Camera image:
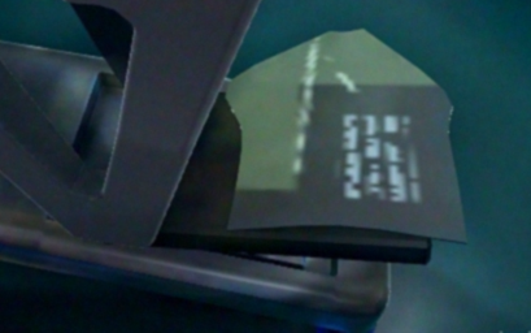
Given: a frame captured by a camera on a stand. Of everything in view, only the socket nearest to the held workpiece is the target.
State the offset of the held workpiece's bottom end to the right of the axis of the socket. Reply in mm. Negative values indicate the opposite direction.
11.8

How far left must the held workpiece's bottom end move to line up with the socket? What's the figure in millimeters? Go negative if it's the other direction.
11.8

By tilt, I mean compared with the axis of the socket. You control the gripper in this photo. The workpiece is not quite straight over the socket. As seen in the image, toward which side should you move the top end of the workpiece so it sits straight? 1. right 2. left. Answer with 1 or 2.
1

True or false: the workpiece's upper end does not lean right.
true

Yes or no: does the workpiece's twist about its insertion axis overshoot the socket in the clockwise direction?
No

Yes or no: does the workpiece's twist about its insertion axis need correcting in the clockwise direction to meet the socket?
Yes

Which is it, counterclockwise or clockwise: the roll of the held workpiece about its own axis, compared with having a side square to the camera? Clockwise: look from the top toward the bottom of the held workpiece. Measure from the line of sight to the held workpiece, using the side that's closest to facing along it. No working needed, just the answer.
Clockwise

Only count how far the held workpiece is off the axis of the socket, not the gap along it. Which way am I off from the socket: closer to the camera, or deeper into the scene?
Closer to the camera.

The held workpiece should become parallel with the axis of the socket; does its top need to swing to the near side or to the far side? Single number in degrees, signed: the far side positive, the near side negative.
-12

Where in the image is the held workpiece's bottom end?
x=265, y=176

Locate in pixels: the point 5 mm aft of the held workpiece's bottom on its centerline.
x=263, y=156

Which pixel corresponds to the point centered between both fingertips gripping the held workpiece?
x=143, y=163

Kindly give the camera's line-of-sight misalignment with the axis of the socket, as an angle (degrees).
30°

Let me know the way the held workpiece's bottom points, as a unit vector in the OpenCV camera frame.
[0.14, 0.82, 0.56]

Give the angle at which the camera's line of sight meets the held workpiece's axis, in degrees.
42°

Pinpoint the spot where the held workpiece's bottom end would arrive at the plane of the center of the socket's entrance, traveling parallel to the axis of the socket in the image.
x=258, y=208

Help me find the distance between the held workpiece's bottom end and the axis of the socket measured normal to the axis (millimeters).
14.3 mm
